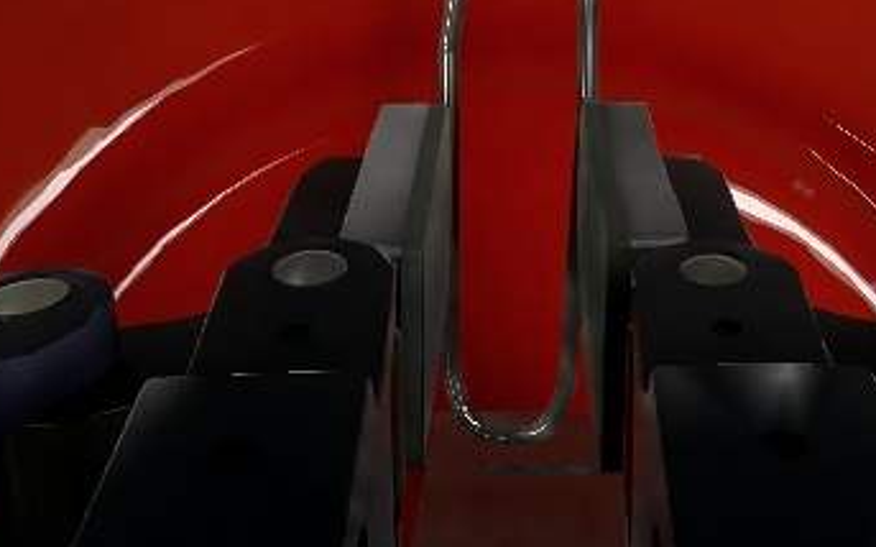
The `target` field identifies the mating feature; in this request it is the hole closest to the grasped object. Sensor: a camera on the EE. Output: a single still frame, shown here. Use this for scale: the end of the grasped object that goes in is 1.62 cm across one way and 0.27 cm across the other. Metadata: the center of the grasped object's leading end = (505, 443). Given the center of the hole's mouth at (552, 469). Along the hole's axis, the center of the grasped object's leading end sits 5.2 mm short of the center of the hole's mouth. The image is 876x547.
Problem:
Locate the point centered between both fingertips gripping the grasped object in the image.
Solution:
(512, 182)

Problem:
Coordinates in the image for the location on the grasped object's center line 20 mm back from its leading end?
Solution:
(509, 275)

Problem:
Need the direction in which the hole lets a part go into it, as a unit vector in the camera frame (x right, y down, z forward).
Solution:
[-0.02, 1.00, 0.09]

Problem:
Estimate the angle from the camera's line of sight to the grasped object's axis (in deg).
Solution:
64

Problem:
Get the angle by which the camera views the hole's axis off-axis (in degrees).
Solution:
73

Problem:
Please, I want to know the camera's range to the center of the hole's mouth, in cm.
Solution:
15.6 cm

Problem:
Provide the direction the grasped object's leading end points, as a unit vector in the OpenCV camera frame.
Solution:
[-0.03, 0.96, 0.26]

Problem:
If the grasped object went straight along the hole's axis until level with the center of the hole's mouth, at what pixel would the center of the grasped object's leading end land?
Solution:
(504, 488)

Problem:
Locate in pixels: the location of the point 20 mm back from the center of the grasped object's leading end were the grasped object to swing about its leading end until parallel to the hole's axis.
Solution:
(509, 268)

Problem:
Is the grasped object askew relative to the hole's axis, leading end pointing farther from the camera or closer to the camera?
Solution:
Farther

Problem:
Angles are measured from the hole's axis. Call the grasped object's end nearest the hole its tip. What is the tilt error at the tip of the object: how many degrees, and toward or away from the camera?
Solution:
10° away from the camera

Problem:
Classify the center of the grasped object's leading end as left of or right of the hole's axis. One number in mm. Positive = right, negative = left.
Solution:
-5.6

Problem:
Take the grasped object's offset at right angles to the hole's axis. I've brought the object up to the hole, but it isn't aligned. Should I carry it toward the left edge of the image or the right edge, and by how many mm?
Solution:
The right edge, 5.6 mm

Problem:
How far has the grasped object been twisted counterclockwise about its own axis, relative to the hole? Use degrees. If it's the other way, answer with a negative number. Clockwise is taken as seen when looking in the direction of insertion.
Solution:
-16

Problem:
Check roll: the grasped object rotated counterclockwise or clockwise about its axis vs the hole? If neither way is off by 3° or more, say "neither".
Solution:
Clockwise

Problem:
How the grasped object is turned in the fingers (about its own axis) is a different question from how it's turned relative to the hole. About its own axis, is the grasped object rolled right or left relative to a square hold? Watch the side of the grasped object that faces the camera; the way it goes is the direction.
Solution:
Left

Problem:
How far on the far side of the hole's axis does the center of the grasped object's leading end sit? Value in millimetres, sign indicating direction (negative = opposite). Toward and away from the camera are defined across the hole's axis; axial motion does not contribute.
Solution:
-7.8

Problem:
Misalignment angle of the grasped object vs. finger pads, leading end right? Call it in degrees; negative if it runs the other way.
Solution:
-1
